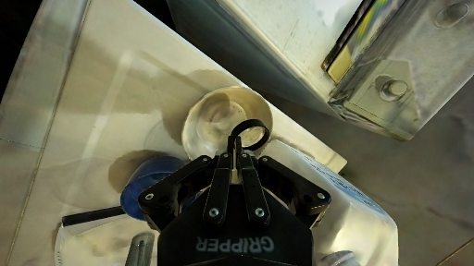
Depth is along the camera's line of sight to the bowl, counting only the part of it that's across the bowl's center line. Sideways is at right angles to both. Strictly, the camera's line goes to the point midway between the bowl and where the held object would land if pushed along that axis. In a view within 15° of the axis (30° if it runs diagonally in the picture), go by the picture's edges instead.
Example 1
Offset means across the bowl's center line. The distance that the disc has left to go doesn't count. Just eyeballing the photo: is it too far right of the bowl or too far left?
It's too far right.
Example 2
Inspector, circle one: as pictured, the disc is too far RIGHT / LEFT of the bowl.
Right
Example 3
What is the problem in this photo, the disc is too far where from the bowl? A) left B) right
B
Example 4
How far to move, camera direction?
2.8 mm away from the camera.
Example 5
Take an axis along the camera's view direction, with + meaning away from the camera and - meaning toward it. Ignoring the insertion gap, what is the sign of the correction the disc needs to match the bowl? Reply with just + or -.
+
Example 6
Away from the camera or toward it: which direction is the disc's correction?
Away from the camera.
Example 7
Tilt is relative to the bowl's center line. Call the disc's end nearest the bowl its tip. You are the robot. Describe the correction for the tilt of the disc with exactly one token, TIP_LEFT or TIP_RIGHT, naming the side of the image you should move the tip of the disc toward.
TIP_LEFT
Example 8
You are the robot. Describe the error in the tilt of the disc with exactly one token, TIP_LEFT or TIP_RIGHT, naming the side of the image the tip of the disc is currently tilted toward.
TIP_RIGHT
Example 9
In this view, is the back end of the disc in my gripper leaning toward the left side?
Yes
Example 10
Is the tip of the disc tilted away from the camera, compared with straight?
No
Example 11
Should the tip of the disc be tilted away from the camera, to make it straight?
Yes
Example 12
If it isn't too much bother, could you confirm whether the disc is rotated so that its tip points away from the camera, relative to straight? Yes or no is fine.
No
